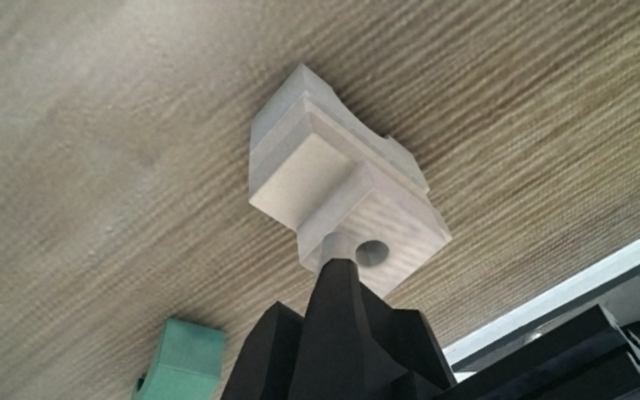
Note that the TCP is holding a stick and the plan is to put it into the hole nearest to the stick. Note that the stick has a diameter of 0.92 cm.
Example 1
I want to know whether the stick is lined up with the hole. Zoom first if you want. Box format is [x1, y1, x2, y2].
[220, 150, 400, 330]
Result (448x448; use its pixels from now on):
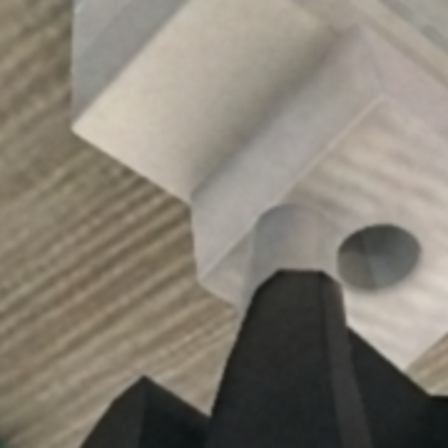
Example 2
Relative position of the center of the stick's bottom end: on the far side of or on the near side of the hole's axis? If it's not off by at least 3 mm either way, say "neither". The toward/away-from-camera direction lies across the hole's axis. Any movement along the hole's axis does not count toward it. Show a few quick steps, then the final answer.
Leading end at x=294, y=237, hole at x=378, y=262
Gap along the axis ≈ 2.0 mm
Pushed straight in, it lands at x=291, y=226
Its miss has a component of 54.9 px to the near side
Scale that way ≈ 7.1 px/mm
Offset = 54.9 / 7.1 = 7.7 mm
Answer: Near side
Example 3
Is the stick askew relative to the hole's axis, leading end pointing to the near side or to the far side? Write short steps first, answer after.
Leading end at x=294, y=237
10 mm back along its center line: x=288, y=297
If it were straight, that would be at x=306, y=301
The difference has a component of 6.8 px to the near side
At about 7.6 px/mm, that's 6.8 / 7.6 = 0.9 mm
Its tail end leans asin(0.9 / 10) = 5° that way, so its leading end points to the far side
Answer: Far side
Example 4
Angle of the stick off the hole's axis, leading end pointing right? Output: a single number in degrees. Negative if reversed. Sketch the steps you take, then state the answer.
Leading end at x=294, y=237
10 mm back along its center line: x=288, y=297
If it were straight, that would be at x=306, y=301
The difference has a component of 17.1 px left
At about 10.12 px/mm, that's 17.1 / 10.12 = 1.7 mm
Its tail end leans asin(1.7 / 10) = 10° that way, so its leading end points right
Answer: +10
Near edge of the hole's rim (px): x=370, y=228
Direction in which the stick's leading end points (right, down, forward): [0.09, -0.51, 0.86]
